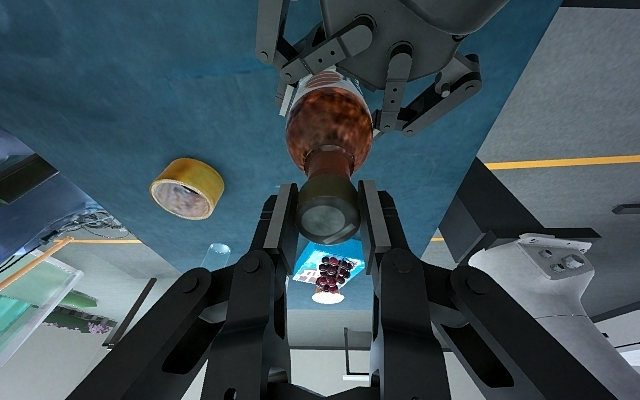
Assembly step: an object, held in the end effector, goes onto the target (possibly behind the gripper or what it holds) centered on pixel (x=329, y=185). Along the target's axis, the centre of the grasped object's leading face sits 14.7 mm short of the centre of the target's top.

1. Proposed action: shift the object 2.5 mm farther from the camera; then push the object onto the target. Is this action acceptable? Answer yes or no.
No. Swing the object's rear end 10 deg farther from the camera, pivoting on its leading end. Then make that move, and push it straight on.
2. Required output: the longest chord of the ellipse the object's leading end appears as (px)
60
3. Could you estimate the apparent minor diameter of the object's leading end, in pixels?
49
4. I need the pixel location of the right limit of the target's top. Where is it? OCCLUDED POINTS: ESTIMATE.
x=351, y=185
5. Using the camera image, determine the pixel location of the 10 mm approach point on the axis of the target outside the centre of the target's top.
x=329, y=197
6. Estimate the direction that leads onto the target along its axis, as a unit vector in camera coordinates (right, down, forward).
[0.03, -0.71, 0.71]
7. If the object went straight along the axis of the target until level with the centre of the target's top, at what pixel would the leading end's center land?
x=328, y=182
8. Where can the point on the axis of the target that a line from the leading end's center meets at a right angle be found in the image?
x=329, y=203
